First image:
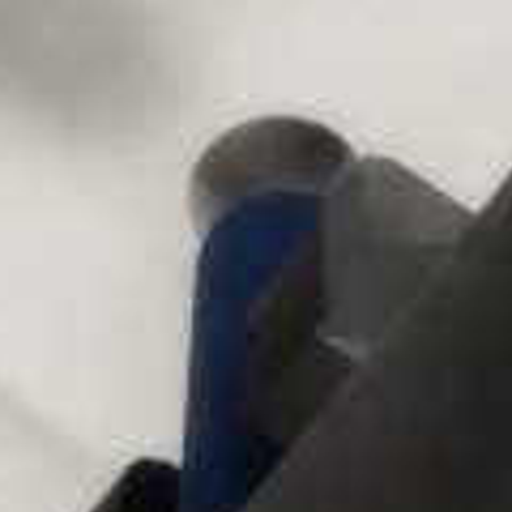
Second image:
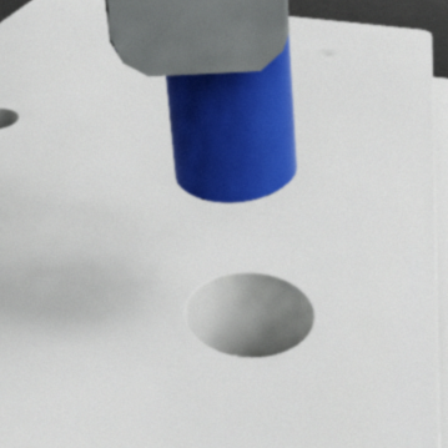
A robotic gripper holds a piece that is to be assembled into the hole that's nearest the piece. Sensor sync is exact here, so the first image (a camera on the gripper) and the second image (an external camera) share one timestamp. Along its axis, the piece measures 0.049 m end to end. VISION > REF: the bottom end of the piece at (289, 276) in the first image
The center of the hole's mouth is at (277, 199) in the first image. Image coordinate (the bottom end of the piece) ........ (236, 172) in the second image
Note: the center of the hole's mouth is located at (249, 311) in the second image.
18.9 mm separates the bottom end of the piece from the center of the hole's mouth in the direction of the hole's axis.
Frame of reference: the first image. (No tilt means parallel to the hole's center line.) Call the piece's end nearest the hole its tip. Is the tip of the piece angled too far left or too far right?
Too far right

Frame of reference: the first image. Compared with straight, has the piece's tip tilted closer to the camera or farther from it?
Farther from the camera.

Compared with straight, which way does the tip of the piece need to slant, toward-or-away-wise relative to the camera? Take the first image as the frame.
Toward the camera

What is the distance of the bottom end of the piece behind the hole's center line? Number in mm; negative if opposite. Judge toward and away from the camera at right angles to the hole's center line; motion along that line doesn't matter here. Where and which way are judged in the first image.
-4

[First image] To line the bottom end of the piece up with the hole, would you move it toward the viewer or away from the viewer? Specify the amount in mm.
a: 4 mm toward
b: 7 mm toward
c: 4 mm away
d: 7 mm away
c

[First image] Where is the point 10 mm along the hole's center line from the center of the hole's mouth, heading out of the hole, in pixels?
(288, 257)

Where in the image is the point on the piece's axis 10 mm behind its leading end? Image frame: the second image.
(231, 101)

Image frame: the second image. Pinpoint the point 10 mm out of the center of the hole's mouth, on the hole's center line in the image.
(252, 244)

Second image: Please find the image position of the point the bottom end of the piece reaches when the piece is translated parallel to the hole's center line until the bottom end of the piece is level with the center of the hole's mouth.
(231, 298)

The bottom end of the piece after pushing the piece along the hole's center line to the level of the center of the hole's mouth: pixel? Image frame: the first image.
(269, 166)

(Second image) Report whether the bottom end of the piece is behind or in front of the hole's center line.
behind

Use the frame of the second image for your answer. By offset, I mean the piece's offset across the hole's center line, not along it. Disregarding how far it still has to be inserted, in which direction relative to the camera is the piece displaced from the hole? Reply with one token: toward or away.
away
